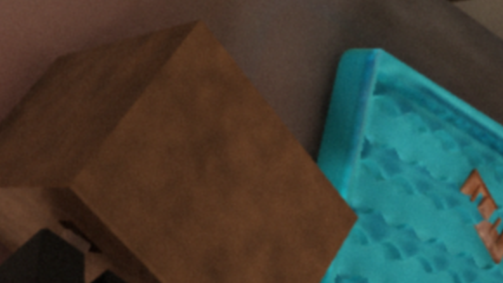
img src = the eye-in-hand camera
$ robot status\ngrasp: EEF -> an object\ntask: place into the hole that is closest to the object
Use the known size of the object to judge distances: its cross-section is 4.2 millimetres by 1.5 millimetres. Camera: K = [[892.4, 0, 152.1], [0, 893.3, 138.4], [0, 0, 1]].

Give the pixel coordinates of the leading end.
[78, 236]
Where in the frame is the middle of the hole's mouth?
[79, 236]
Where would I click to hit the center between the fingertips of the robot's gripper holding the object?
[56, 279]
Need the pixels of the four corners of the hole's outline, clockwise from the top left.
[56, 220], [71, 220], [103, 253], [87, 252]
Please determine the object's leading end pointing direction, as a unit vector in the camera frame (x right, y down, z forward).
[0.44, -0.80, 0.41]
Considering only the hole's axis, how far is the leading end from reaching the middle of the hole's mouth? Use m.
0.0011 m
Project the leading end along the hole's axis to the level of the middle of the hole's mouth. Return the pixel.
[82, 230]
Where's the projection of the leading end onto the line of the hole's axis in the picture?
[75, 242]
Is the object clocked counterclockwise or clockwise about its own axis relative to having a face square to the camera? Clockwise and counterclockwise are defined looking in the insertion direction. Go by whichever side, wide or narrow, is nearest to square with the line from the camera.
clockwise
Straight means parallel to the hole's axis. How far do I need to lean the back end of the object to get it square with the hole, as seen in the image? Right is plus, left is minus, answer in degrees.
-8°
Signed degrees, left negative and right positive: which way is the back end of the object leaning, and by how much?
+8°
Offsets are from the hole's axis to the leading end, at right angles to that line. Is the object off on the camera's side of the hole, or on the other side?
the camera's side
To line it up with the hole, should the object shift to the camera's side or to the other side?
the other side
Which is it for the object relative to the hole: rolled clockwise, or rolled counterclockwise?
counterclockwise
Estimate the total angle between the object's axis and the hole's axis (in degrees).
8°
